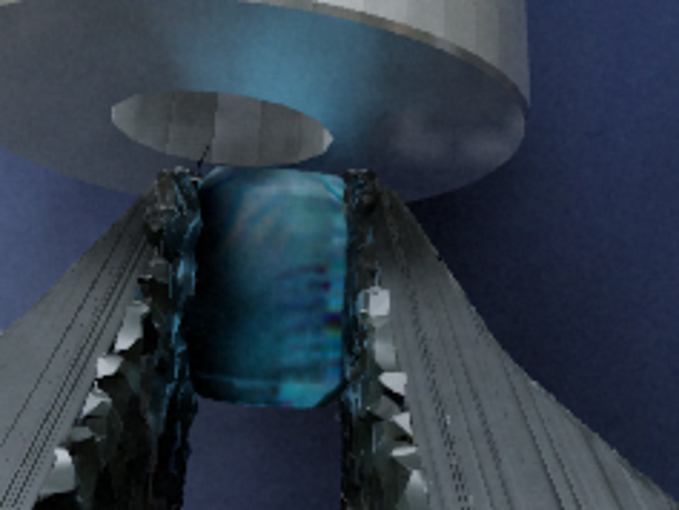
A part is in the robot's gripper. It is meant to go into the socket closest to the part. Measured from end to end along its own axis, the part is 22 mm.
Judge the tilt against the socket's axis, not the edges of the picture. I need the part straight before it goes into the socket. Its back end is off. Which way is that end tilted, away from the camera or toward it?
Away from the camera.
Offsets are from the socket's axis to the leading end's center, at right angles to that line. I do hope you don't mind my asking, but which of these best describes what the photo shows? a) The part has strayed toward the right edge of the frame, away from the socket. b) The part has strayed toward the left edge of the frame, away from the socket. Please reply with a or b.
a
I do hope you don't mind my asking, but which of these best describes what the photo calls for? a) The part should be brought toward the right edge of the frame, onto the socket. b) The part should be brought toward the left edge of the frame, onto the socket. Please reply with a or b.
b
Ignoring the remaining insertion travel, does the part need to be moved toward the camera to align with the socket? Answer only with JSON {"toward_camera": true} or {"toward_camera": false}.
{"toward_camera": true}
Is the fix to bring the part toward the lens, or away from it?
Toward the lens, 3 mm.
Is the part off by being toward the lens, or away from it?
Away from the lens, 3 mm.
